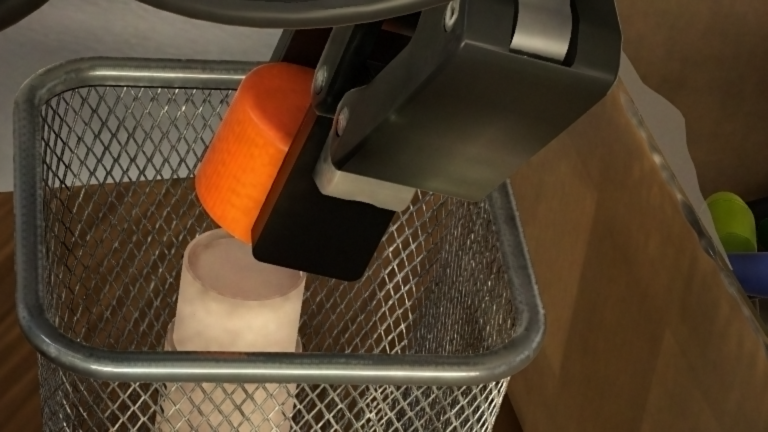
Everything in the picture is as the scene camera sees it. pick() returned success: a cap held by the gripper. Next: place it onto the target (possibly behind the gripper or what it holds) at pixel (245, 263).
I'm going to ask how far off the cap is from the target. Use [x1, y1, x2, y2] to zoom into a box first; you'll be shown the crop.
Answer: [140, 90, 400, 350]
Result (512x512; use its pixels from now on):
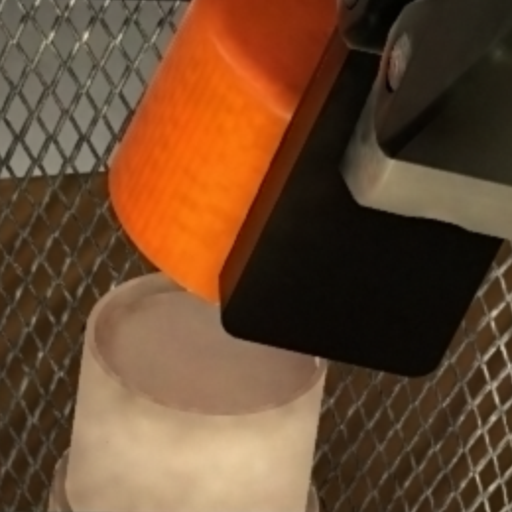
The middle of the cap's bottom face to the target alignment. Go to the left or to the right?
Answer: left
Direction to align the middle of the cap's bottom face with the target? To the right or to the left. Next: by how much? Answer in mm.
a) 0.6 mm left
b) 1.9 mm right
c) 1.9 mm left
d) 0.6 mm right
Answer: c
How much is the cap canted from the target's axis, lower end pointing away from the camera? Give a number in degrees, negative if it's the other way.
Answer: 3.9
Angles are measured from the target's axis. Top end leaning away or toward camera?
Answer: toward
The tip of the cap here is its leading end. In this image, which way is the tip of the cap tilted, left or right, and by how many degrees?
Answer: Left, 15.4 degrees
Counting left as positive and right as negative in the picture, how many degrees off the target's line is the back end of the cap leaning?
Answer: -15.4°
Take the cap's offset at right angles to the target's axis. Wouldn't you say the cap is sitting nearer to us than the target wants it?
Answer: Yes
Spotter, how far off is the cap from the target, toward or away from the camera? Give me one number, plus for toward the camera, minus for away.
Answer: +1.3 mm
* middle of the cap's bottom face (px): (242, 221)
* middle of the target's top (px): (207, 340)
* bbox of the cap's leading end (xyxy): [107, 122, 375, 323]
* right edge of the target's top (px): (329, 356)
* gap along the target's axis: 15.6 mm
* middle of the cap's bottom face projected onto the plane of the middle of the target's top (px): (225, 351)
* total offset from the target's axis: 2.3 mm
